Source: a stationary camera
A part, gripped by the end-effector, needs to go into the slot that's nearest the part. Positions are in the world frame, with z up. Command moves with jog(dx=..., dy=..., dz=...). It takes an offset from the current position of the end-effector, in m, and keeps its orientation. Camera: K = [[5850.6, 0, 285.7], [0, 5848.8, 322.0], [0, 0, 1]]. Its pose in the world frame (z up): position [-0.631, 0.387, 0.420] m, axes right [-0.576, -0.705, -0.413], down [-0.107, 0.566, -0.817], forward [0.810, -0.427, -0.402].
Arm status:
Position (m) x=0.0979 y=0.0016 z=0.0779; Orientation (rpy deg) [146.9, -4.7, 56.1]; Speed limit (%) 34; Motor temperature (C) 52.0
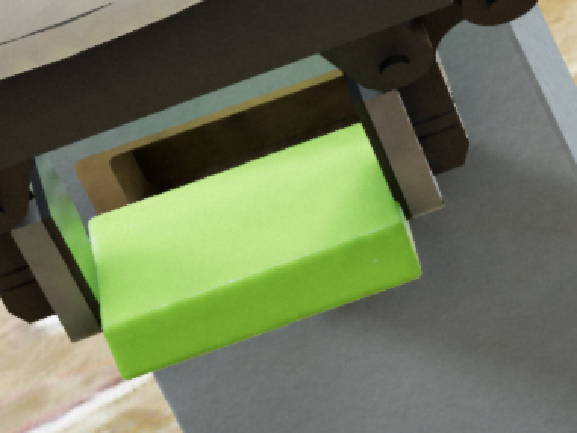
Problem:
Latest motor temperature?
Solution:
52.0 C
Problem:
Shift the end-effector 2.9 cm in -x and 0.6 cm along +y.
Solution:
jog(dx=-0.0290, dy=0.0060, dz=0.0000)
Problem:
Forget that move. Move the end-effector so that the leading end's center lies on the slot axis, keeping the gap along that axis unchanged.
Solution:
jog(dx=-0.0027, dy=-0.0025, dz=0.0024)
